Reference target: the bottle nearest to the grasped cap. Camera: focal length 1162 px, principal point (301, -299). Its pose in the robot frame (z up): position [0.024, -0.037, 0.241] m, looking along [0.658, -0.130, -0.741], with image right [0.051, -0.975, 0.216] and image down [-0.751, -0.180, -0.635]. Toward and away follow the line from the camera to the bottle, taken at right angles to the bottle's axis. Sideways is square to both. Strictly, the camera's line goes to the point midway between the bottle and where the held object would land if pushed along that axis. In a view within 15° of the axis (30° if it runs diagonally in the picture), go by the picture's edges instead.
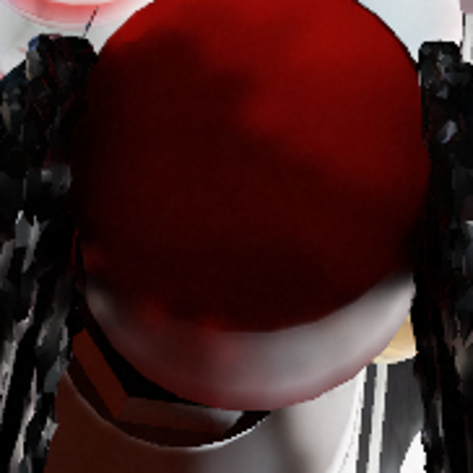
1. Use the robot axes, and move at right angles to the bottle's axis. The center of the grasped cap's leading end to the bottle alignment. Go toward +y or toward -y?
+y
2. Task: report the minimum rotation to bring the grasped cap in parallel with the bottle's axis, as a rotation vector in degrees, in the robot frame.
[11, -4, 0]
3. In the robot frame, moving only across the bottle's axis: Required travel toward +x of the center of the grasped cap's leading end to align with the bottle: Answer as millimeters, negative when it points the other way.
-2.4
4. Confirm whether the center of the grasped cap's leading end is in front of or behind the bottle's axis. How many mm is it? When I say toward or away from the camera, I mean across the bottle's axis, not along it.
3.6 mm behind
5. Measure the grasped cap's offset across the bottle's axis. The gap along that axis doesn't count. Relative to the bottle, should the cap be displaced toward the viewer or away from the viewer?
Toward the viewer
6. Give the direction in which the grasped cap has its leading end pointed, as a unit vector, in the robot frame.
[-0.07, -0.19, -0.98]
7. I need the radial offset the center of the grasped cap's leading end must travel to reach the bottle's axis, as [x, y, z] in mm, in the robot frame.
[-2.4, 3.2, 0.0]
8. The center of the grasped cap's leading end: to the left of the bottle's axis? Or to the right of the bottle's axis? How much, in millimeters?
1.8 mm right
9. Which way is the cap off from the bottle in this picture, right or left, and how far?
Right, 1.8 mm
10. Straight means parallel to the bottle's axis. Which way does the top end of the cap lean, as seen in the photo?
Left
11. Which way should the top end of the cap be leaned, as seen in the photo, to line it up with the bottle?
Right
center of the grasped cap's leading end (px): (253, 208)
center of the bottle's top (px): (204, 251)
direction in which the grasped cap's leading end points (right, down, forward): [-0.03, 0.71, 0.71]
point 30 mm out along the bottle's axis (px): (271, 128)
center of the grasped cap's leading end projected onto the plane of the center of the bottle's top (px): (242, 226)
